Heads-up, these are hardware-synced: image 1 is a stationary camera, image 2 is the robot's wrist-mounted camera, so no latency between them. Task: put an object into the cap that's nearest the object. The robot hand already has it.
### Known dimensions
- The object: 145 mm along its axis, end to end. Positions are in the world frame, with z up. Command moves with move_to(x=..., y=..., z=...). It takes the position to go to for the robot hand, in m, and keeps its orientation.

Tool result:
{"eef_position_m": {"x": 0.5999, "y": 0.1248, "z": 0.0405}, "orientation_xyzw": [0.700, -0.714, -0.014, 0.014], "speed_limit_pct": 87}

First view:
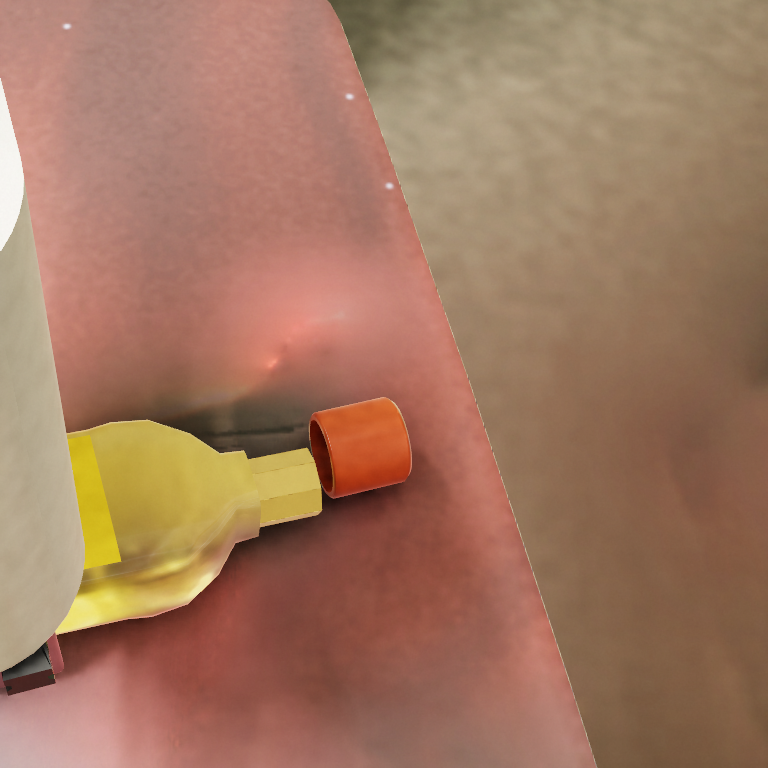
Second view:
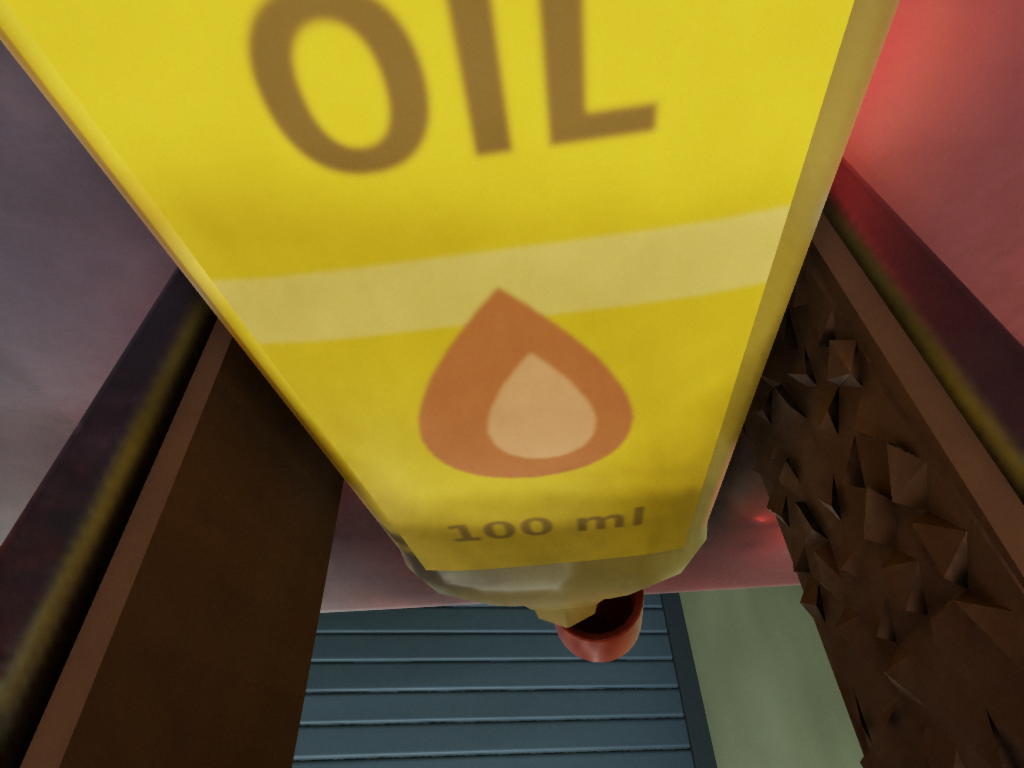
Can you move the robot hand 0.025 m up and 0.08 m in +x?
move_to(x=0.6799, y=0.1248, z=0.0655)
